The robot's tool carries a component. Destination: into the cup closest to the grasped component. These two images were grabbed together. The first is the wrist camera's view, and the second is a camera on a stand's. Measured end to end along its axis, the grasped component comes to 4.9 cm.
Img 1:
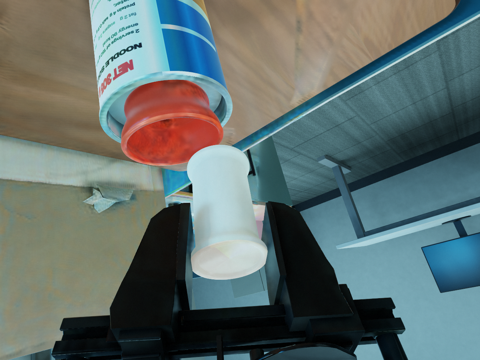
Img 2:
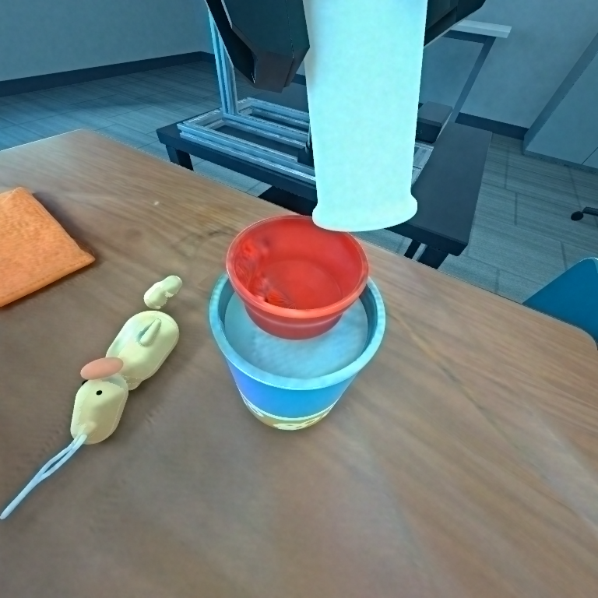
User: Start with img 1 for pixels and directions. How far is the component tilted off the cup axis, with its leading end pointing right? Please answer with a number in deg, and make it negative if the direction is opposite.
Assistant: 6
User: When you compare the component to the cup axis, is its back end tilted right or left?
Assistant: left
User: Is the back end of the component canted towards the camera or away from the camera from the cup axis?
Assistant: towards
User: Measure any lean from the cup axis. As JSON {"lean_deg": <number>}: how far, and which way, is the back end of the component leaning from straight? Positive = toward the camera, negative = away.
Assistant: {"lean_deg": 22}
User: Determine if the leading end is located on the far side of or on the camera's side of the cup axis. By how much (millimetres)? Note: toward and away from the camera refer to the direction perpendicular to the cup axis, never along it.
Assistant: far side, 3.0 mm
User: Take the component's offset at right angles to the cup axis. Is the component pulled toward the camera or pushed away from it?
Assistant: pushed
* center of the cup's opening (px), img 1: (174, 144)
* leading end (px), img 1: (218, 167)
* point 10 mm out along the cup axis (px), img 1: (178, 163)
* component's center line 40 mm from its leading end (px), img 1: (227, 240)
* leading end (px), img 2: (362, 214)
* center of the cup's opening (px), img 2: (298, 255)
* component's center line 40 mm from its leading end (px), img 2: (360, 16)
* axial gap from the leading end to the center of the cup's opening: 14.9 mm
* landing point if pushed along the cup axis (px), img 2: (350, 252)
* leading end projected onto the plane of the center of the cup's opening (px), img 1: (211, 140)
